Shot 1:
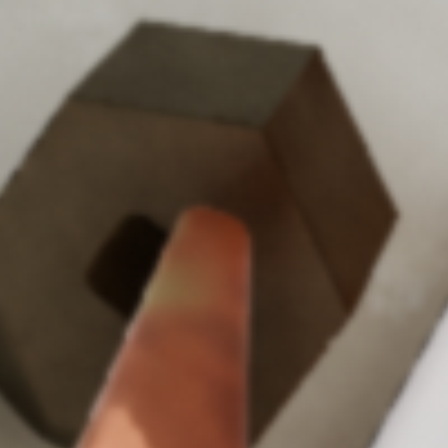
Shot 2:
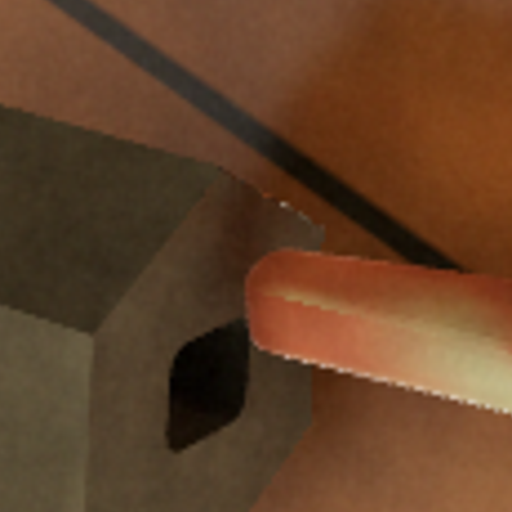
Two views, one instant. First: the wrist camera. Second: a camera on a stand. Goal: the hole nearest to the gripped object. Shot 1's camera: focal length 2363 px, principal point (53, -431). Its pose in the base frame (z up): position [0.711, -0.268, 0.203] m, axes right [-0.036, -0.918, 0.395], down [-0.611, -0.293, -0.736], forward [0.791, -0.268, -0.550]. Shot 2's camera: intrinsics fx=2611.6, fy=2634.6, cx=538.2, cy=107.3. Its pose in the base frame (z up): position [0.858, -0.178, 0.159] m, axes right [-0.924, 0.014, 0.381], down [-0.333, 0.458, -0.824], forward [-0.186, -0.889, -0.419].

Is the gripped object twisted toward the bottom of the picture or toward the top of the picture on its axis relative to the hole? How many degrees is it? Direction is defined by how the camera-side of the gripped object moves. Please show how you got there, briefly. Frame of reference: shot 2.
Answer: Across its leading end, its midline runs from (249, 258) to (257, 332)
Matched to the hole, that would run from (254, 254) to (252, 337)
So it's rolled about 15° toward the bottom of the picture
Answer: Down, 15°
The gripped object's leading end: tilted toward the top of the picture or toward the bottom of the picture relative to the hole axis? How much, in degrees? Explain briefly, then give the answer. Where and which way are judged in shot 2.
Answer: Leading end at (253, 296)
10 mm back along its center line: (372, 318)
If it were straight, that would be at (362, 329)
The difference has a component of 13.7 px toward the top of the picture
At about 13.38 px/mm, that's 13.7 / 13.38 = 1.0 mm
Its back end leans asin(1.0 / 10) = 6° that way, so its leading end points toward the bottom of the picture
Answer: Down, 6°
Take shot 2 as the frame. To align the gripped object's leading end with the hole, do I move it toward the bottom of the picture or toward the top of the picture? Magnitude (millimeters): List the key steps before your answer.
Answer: Leading end at (253, 296), hole at (209, 384)
Gap along the axis ≈ 2.3 mm
Pushed straight in, it lands at (228, 288)
Its miss has a component of 97.3 px toward the top of the picture
Scale that way ≈ 13.08 px/mm
Offset = 97.3 / 13.08 = 7.4 mm
Answer: Down, 7.4 mm
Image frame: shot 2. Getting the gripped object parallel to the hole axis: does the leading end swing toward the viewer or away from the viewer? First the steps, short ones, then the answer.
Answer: If it were straight, the gripped object would be seen about 59° from end-on
It's seen about 66° from end-on
Its back end leans 66 - 59 = 7° away from the viewer, so its leading end points toward the viewer
Answer: Away
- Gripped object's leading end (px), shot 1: (208, 241)
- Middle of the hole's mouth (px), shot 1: (152, 280)
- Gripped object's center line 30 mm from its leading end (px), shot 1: (171, 413)
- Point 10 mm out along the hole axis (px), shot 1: (121, 325)
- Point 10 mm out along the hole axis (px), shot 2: (316, 419)
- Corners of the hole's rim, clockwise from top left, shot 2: (171, 350), (252, 311), (245, 416), (164, 459)
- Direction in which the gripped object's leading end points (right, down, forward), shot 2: [-0.94, -0.15, 0.32]
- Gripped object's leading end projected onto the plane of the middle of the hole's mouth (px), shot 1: (215, 231)
